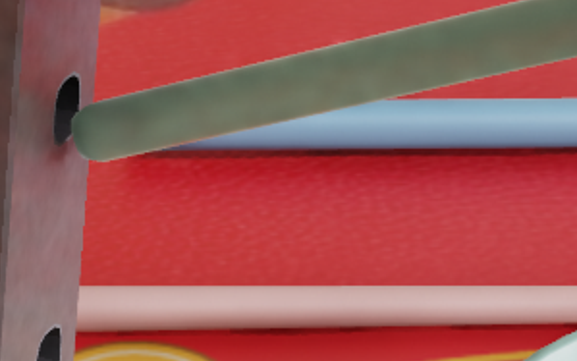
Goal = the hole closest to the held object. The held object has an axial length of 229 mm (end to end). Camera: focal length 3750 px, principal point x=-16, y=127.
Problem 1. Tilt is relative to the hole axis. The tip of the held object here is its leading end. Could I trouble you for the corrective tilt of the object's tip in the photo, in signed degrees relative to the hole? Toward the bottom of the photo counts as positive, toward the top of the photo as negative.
-17°

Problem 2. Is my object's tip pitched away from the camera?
Yes.

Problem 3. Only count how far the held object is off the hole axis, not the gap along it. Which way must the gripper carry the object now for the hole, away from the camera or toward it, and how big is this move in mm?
Away from the camera, 1 mm.

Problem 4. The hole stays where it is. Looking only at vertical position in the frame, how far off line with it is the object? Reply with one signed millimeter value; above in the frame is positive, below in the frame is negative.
-2 mm

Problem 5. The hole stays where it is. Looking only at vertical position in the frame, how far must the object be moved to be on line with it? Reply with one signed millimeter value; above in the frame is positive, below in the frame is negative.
+2 mm
